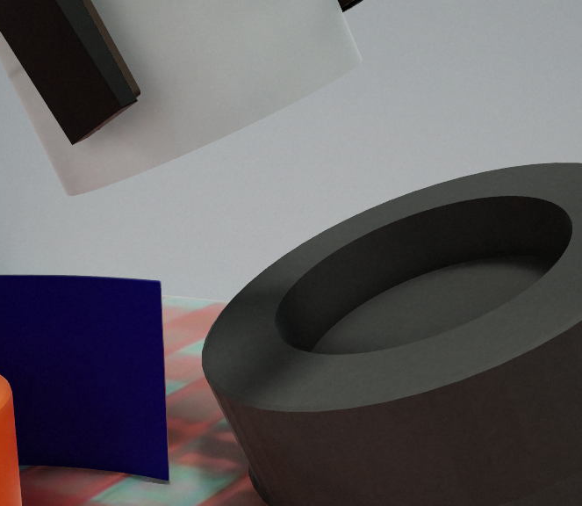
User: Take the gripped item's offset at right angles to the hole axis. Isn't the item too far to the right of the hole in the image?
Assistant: No

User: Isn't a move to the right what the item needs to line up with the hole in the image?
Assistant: Yes

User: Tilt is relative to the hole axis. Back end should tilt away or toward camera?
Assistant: toward

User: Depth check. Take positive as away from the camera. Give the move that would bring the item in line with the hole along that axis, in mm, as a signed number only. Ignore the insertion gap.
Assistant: +7
